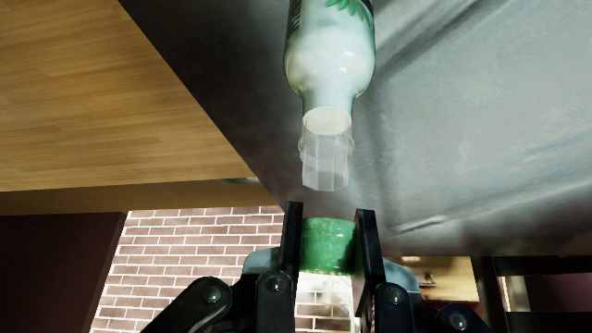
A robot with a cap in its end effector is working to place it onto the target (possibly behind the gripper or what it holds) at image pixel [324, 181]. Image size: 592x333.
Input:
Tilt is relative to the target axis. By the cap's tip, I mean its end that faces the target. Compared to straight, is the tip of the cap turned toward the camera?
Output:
Yes

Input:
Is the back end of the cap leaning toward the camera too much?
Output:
No

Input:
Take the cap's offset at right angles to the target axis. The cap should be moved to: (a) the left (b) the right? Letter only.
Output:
a

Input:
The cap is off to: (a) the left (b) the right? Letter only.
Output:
b

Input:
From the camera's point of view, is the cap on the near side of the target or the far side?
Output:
The far side.

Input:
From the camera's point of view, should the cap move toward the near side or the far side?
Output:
Toward the near side.

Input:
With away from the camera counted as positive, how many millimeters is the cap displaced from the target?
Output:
2.3 mm
